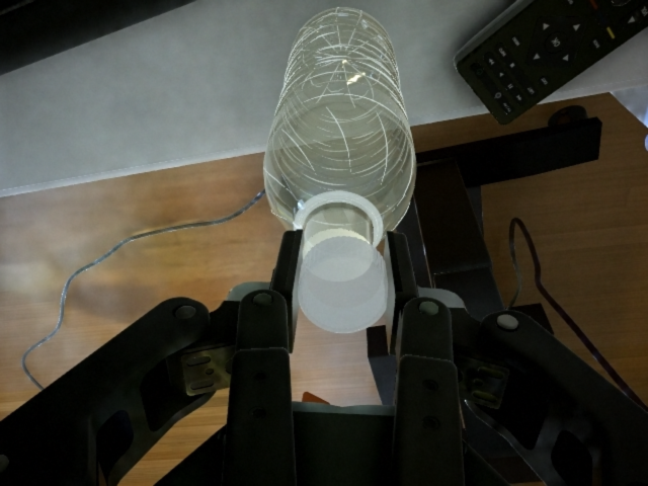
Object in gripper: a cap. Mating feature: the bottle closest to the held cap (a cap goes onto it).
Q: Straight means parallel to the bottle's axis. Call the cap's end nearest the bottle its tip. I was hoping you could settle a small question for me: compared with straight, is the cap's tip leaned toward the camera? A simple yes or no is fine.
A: No
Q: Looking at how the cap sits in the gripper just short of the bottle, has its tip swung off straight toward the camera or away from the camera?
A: Its tip has swung 15.4° away from the camera.
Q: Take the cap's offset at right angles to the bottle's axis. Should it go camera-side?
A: Yes.
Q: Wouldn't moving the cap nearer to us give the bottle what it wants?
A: Yes
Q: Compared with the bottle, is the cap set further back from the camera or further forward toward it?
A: Further back
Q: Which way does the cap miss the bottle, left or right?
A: right
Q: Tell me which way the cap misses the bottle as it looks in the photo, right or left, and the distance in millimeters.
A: Right, 2.1 millimeters
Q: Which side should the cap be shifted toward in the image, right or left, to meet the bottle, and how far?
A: Left, 2.1 mm
